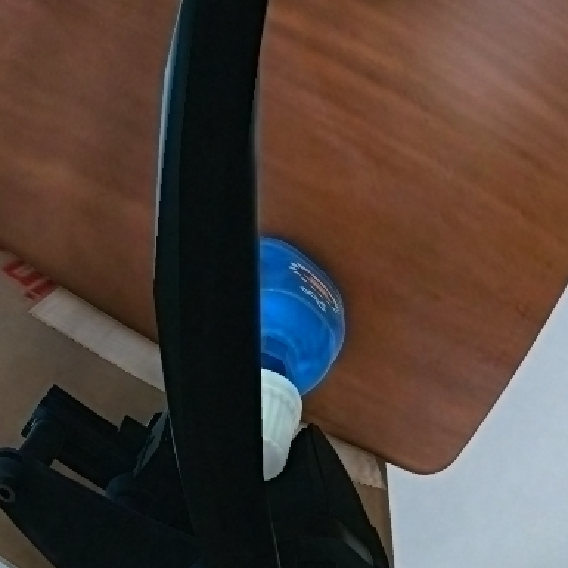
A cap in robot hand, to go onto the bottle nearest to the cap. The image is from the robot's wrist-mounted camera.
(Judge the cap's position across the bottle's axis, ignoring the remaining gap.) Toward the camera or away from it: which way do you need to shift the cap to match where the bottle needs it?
Away

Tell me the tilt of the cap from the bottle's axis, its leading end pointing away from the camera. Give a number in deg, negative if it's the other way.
-15

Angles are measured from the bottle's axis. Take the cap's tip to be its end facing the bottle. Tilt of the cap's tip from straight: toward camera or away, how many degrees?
Toward, 15°
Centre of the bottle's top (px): [262, 376]
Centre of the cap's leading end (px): [258, 400]
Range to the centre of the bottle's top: 17.0 cm
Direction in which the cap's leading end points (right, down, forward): [0.09, -0.36, 0.93]
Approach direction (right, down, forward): [0.06, -0.11, 0.99]
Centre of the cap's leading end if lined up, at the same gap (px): [255, 405]
